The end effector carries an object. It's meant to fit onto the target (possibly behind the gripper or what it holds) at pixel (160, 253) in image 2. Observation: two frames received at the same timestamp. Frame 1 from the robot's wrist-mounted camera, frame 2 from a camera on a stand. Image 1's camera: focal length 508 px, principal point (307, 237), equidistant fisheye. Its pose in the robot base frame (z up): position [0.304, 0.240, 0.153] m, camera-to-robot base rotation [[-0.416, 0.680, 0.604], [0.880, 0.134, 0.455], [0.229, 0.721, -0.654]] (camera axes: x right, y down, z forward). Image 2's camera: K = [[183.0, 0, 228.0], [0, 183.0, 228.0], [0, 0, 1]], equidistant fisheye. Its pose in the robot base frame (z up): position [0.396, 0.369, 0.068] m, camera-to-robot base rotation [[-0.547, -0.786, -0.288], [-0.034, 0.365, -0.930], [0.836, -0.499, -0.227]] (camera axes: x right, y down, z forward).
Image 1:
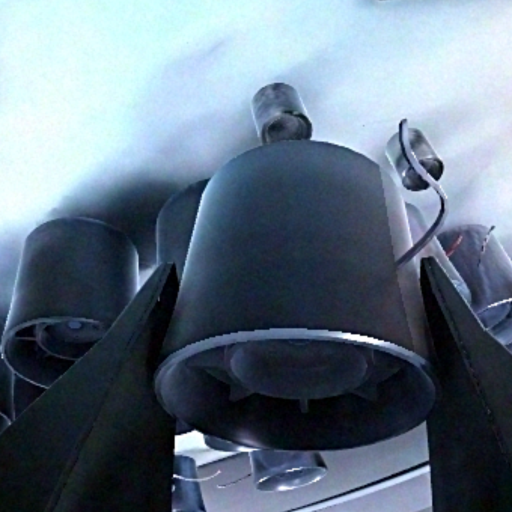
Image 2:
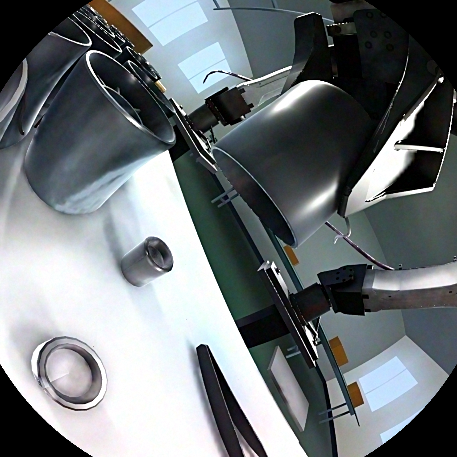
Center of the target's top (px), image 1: (286, 135)
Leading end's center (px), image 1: (302, 222)
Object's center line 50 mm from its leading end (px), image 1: (297, 407)
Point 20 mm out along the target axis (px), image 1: (300, 173)
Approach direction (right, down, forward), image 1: [-0.23, -0.72, 0.65]
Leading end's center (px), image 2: (252, 198)
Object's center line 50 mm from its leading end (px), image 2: (329, 135)
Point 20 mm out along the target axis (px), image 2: (195, 230)
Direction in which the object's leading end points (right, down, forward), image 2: [-0.76, 0.64, 0.05]
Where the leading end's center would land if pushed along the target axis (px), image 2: (169, 250)
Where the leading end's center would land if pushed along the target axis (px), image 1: (271, 123)
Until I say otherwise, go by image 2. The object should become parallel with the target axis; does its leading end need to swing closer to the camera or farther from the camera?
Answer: Farther
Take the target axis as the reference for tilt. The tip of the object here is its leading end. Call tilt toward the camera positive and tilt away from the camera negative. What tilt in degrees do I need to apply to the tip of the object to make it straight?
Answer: -11°
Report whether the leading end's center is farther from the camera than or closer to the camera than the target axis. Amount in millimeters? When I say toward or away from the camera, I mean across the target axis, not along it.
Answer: Farther, 7.1 mm
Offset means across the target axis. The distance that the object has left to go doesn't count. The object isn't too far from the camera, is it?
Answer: Yes, it is.
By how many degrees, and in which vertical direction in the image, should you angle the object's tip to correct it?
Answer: 8° up
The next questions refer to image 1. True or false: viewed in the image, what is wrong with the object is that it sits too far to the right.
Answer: False
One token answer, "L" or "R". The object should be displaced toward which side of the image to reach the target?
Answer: R
